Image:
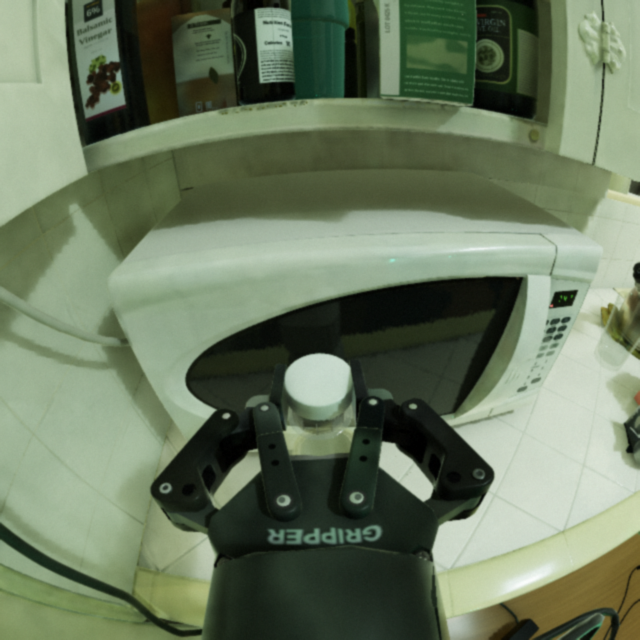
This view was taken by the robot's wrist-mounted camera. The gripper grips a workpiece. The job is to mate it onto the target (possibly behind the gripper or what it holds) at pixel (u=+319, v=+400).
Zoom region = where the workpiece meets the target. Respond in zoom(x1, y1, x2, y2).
zoom(240, 330, 360, 450)
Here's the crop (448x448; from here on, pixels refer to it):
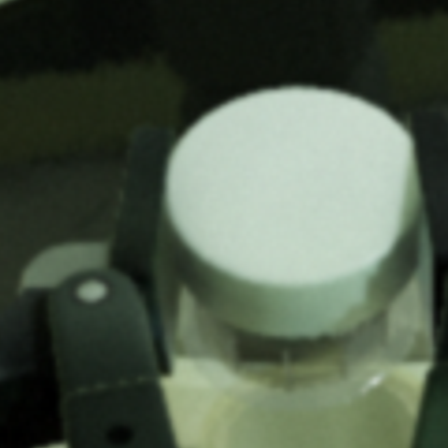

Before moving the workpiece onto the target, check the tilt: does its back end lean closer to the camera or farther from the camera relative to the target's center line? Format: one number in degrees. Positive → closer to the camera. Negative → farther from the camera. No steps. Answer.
0.5

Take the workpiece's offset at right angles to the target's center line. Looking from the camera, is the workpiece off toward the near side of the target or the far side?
Far side

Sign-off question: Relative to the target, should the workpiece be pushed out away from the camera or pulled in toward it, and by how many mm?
In toward the camera, 4.8 mm
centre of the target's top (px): (294, 264)
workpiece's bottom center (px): (296, 233)
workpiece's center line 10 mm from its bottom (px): (294, 192)
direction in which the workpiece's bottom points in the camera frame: [0.04, 0.79, 0.62]
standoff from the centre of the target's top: 2.0 mm
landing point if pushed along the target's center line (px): (297, 241)
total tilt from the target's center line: 0.6°
